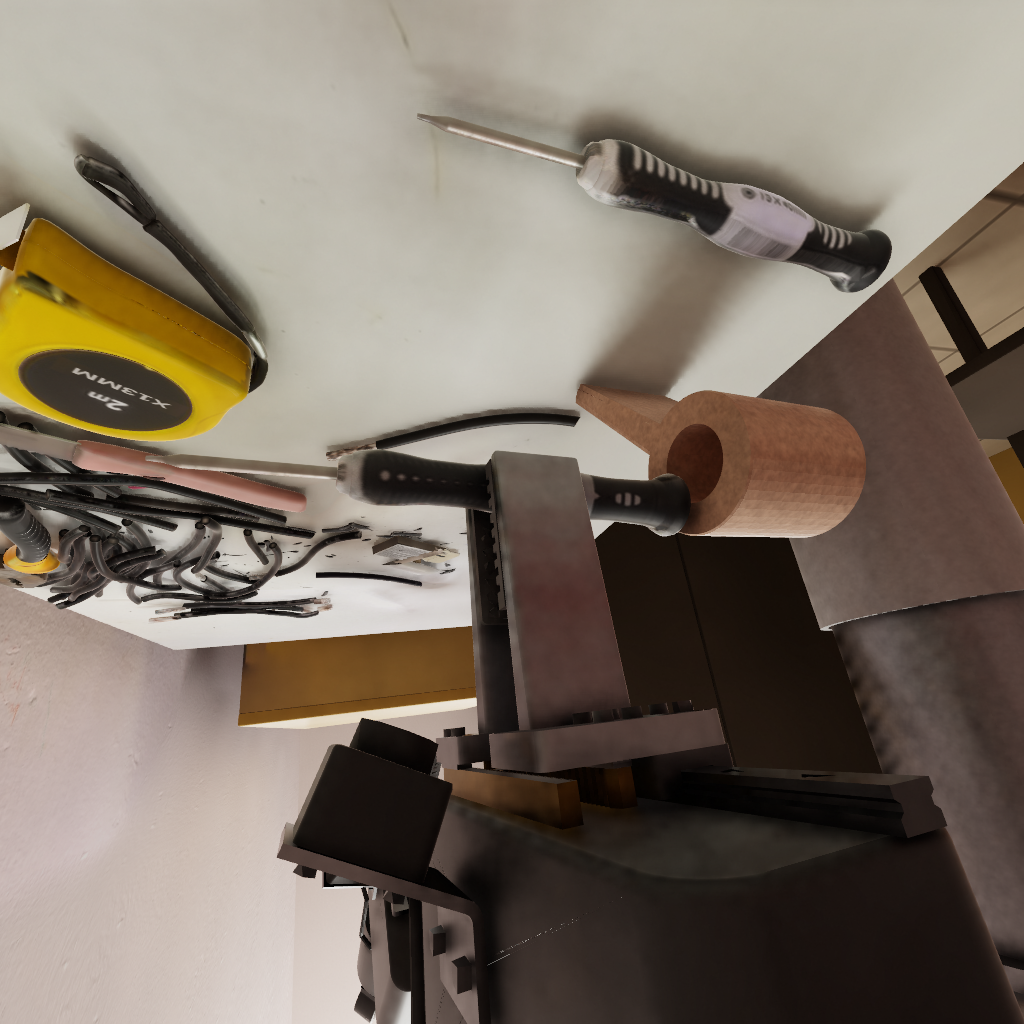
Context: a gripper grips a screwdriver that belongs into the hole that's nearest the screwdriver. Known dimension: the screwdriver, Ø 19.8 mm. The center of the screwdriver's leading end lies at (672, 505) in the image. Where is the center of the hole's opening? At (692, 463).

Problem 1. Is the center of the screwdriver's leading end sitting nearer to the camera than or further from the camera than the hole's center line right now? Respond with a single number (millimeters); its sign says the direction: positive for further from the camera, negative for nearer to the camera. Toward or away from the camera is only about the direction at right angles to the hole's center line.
6.4
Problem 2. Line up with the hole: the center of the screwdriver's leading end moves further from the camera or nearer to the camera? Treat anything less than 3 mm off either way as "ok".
Nearer
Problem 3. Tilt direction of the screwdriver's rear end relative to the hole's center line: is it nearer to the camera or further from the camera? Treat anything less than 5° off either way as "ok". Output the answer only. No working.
ok
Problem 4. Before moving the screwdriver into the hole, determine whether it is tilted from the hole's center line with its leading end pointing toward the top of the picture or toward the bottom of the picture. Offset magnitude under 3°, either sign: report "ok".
ok
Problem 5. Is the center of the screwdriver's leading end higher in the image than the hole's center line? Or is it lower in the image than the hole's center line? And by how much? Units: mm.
Lower, 13.4 mm
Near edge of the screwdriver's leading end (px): (693, 508)
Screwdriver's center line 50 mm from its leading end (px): (528, 491)
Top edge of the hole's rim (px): (696, 423)
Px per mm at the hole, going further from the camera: 2.3
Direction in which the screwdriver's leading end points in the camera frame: [0.93, 0.07, 0.37]
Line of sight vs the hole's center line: 48.3°
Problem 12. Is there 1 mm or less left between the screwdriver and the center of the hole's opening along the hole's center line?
Yes
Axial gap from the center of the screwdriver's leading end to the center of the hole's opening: 0.8 mm
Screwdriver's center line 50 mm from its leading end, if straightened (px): (529, 499)
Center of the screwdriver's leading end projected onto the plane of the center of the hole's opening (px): (674, 505)
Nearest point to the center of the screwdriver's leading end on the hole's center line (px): (690, 463)
